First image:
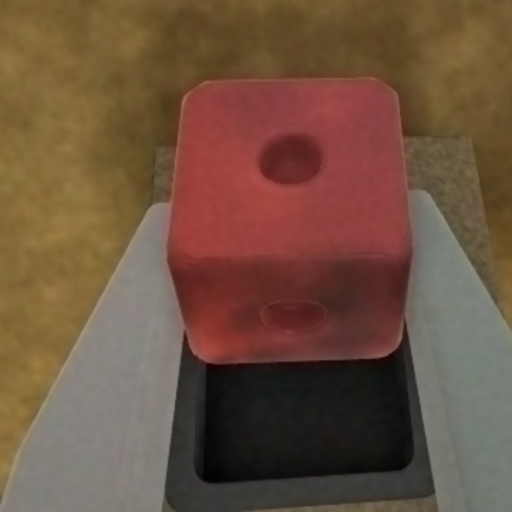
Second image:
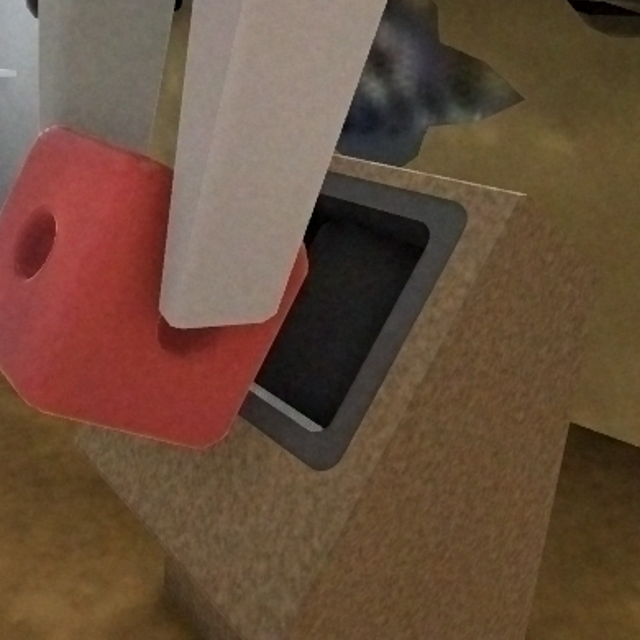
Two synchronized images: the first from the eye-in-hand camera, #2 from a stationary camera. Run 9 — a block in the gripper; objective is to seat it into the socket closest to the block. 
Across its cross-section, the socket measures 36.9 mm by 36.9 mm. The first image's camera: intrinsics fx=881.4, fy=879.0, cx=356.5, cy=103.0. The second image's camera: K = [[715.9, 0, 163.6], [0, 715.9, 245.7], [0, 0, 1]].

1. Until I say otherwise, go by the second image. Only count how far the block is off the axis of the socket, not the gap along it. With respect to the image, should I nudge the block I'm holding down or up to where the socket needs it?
up

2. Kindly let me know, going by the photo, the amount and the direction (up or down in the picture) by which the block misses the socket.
Down, 10.4 mm

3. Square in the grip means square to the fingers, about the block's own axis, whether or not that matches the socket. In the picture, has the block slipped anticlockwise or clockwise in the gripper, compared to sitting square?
clockwise

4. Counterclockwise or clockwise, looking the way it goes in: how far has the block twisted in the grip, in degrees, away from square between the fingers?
clockwise, 2 degrees

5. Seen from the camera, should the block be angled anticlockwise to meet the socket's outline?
Yes

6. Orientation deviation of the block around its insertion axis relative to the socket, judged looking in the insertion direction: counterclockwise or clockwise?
clockwise

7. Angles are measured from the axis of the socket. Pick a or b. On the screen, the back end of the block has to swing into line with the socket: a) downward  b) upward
b
